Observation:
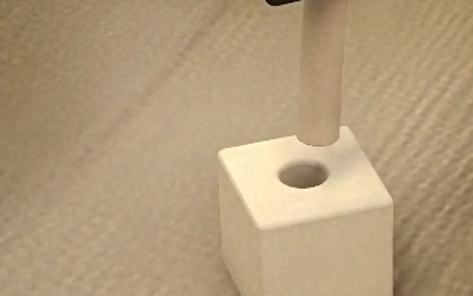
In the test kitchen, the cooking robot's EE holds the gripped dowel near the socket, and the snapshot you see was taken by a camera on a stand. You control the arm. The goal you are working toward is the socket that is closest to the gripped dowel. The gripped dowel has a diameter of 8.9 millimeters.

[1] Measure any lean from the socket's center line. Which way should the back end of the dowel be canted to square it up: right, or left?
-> It should be canted left.
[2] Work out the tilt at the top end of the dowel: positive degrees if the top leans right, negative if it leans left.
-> +4°
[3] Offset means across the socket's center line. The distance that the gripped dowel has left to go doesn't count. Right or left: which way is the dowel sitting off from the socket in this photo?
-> right
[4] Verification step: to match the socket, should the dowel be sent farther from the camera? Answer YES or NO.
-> YES
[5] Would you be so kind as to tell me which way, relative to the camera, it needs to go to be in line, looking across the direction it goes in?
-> Away from the camera
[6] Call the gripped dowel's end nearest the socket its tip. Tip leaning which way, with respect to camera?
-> Toward the camera.
